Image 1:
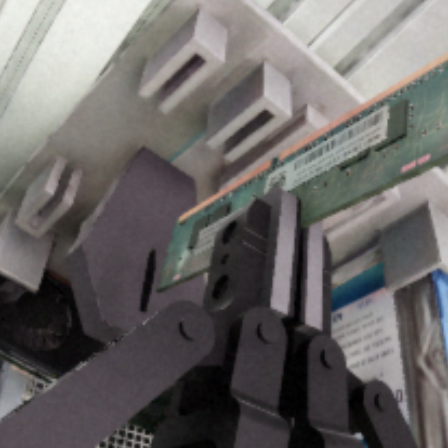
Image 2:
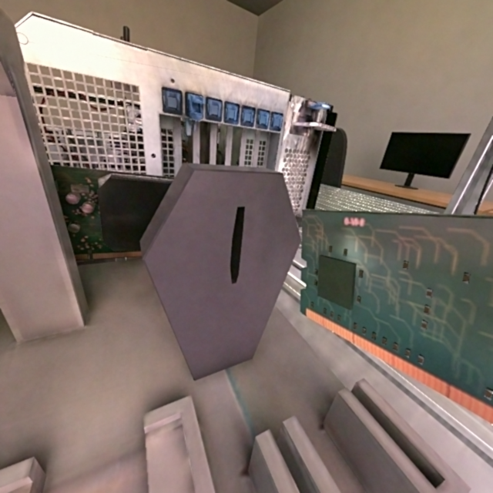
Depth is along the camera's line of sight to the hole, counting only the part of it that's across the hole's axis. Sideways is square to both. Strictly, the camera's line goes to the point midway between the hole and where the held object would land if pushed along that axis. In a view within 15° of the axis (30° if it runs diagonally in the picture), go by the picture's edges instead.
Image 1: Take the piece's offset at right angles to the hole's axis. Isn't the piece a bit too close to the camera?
Yes
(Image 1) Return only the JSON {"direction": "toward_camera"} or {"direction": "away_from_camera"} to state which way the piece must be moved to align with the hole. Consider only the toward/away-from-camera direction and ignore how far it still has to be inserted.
{"direction": "away_from_camera"}
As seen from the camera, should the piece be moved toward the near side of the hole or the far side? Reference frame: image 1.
far
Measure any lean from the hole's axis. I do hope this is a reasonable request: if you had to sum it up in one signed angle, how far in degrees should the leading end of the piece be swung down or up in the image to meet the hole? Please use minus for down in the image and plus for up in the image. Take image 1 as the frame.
-4°
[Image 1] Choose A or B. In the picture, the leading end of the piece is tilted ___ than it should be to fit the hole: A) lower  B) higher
B
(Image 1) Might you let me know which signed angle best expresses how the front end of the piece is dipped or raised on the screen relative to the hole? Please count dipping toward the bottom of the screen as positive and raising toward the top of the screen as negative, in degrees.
-4°
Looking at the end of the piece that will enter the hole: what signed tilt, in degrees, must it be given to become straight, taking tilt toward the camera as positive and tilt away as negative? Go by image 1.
15°
